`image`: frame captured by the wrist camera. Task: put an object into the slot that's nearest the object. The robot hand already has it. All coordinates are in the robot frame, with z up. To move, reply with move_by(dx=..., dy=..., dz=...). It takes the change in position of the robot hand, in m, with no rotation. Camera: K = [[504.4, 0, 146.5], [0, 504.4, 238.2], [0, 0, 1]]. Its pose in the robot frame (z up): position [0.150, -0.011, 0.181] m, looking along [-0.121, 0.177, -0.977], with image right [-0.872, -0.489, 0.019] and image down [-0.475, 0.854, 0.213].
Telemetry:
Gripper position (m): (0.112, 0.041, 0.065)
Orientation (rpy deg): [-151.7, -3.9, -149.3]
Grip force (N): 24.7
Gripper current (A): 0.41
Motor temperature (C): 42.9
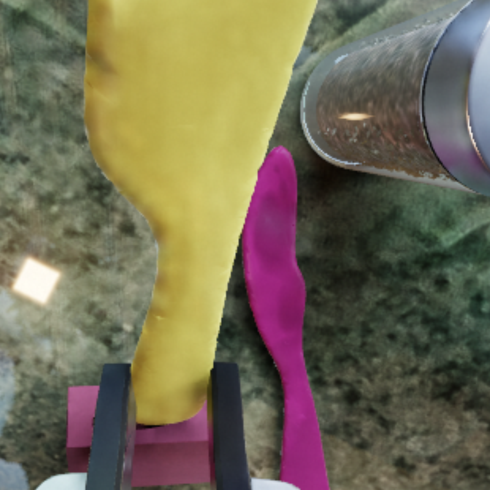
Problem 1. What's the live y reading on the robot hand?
0.041 m

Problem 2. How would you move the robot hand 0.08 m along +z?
move_by(dx=0.000, dy=0.000, dz=0.080)
